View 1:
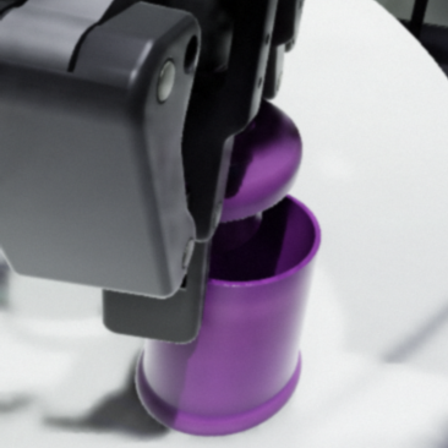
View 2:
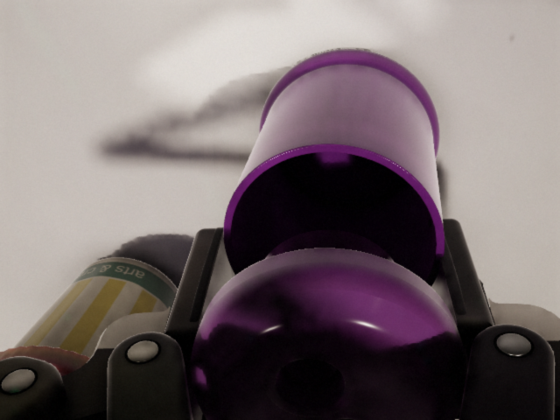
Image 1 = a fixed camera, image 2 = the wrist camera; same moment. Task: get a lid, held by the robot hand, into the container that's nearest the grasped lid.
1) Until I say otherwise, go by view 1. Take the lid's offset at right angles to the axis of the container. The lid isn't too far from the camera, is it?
Yes, it is.
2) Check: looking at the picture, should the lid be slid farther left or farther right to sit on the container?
Farther right
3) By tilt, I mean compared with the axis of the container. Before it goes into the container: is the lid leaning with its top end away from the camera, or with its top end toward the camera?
toward
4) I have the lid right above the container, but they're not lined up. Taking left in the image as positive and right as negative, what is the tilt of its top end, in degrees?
2.2°
